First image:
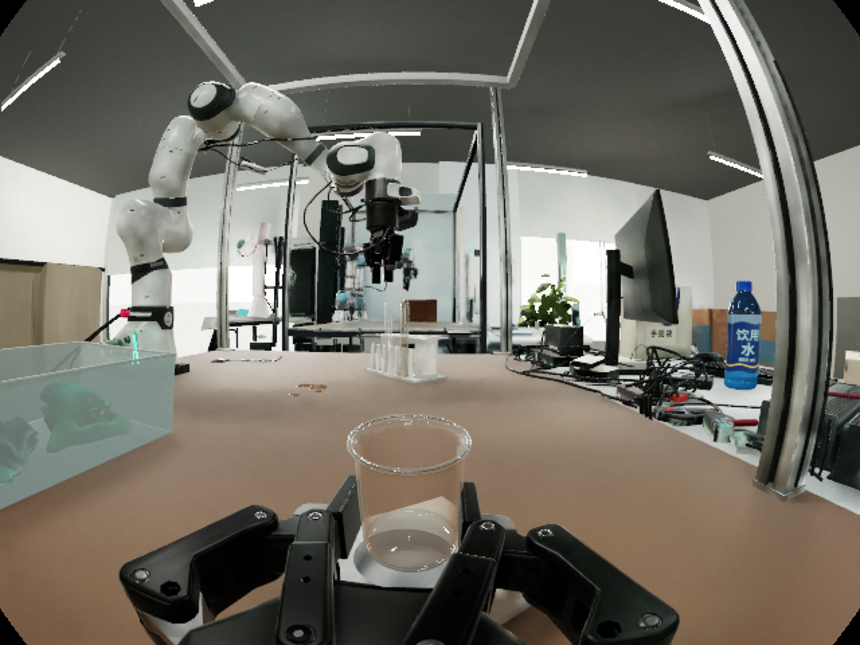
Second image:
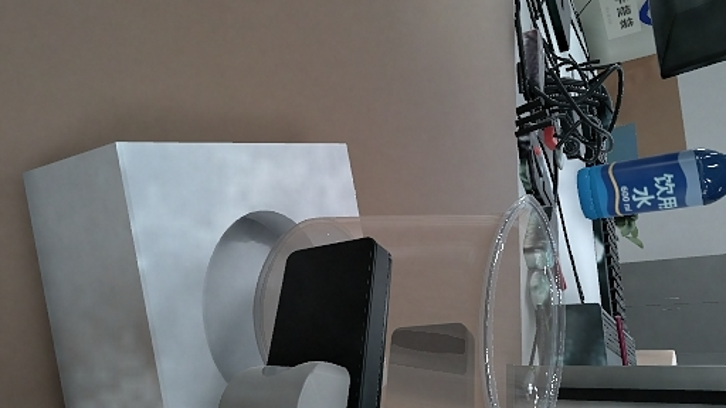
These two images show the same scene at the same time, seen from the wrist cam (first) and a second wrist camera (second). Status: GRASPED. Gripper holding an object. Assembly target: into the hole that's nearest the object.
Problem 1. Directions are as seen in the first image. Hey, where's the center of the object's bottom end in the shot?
(411, 542)

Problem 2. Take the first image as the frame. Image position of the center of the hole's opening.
(404, 556)

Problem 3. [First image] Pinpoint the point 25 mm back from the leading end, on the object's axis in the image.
(410, 503)

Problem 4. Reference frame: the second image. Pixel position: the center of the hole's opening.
(274, 303)

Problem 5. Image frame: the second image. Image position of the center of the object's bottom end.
(307, 303)

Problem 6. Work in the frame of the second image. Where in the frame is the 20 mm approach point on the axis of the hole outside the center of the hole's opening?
(338, 298)

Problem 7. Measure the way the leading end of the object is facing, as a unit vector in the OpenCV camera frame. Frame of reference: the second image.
[-0.83, 0.03, 0.56]

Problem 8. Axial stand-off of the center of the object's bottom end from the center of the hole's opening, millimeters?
8.2 mm

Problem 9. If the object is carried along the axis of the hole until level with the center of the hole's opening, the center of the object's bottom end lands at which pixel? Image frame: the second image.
(282, 304)

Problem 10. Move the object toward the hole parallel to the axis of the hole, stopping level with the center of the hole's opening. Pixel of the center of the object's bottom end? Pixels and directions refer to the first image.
(411, 555)

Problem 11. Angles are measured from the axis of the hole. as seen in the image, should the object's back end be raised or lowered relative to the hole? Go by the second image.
it should be raised.

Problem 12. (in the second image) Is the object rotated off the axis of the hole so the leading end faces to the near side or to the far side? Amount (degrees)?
Far side, 3 degrees

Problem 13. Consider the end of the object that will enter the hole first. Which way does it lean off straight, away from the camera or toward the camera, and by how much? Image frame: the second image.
Away from the camera, 3°

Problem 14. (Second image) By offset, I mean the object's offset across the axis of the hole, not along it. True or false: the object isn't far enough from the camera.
False

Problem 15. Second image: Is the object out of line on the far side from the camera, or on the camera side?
On the far side from the camera, 3.2 mm.
